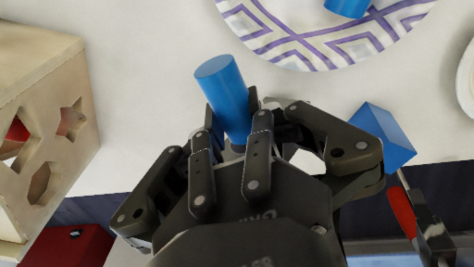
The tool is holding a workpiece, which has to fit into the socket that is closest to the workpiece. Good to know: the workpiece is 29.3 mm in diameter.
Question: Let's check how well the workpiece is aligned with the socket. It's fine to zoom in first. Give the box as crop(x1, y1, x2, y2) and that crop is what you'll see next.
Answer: crop(160, 40, 310, 190)
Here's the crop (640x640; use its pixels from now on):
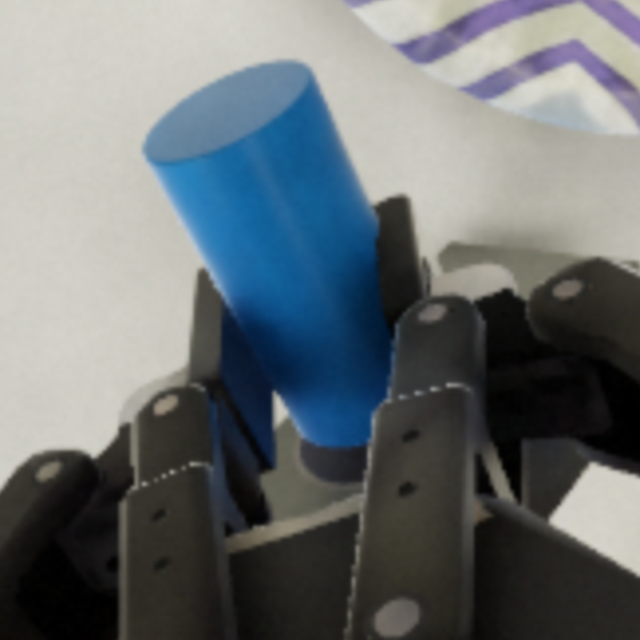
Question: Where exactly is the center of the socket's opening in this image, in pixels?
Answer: (371, 427)
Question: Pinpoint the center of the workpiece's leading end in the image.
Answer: (367, 392)
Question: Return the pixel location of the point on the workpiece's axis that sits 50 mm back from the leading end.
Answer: (252, 163)
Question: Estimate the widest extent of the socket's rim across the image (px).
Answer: 155 px
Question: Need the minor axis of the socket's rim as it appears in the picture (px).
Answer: 93 px
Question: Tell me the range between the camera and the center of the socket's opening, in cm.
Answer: 21.8 cm
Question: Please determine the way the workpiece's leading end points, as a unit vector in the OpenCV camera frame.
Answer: [0.39, 0.73, 0.57]
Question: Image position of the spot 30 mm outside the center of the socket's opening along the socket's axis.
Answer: (312, 306)
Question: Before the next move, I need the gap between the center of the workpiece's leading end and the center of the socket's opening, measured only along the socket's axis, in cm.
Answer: 1.10 cm
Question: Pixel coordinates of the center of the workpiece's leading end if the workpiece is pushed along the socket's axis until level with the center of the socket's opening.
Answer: (388, 435)
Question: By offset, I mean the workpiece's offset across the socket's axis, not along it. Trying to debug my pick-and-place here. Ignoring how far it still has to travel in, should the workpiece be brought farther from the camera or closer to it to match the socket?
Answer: Farther
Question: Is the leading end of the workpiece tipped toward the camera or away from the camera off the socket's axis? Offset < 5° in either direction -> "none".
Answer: none
